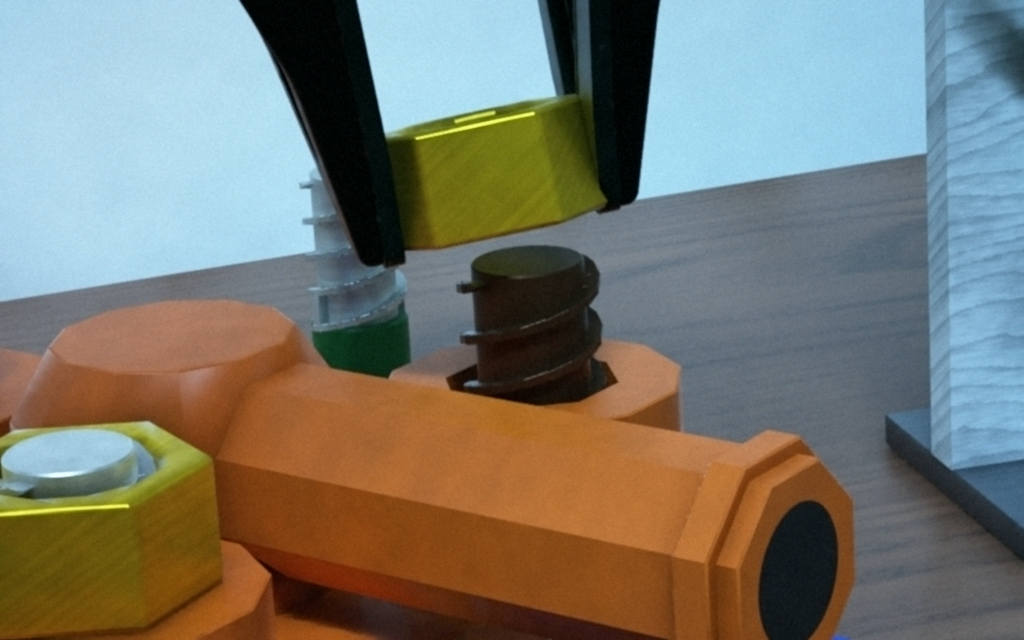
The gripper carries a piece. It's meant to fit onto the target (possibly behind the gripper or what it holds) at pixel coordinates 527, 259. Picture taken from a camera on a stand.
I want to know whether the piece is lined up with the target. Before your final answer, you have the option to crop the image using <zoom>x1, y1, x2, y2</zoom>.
<zoom>300, 10, 680, 390</zoom>
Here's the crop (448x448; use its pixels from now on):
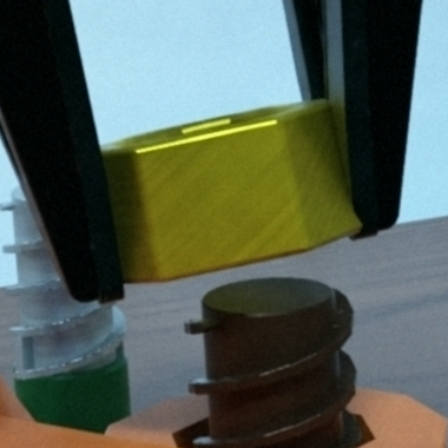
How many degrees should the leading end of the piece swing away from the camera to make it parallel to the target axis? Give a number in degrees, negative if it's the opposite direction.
10.4
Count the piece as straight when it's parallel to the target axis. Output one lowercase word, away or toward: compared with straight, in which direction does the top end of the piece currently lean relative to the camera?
away
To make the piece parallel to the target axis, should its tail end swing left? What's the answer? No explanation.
no
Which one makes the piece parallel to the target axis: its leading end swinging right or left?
left
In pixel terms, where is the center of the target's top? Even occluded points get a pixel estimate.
x=267, y=294
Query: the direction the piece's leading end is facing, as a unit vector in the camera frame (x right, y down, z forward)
[0.21, 0.97, 0.12]
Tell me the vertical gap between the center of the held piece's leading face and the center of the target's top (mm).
4.7
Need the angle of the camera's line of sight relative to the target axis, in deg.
74.0
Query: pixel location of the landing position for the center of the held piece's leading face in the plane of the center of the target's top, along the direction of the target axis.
x=235, y=295
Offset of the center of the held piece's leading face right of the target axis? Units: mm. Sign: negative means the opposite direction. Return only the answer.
-3.8
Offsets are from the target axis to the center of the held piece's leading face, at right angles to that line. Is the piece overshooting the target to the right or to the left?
left
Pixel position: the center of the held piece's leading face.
x=233, y=257
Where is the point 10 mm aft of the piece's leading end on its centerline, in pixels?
x=215, y=174
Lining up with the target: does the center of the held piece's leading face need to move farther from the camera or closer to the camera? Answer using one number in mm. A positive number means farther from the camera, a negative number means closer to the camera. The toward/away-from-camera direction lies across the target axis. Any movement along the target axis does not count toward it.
-0.5
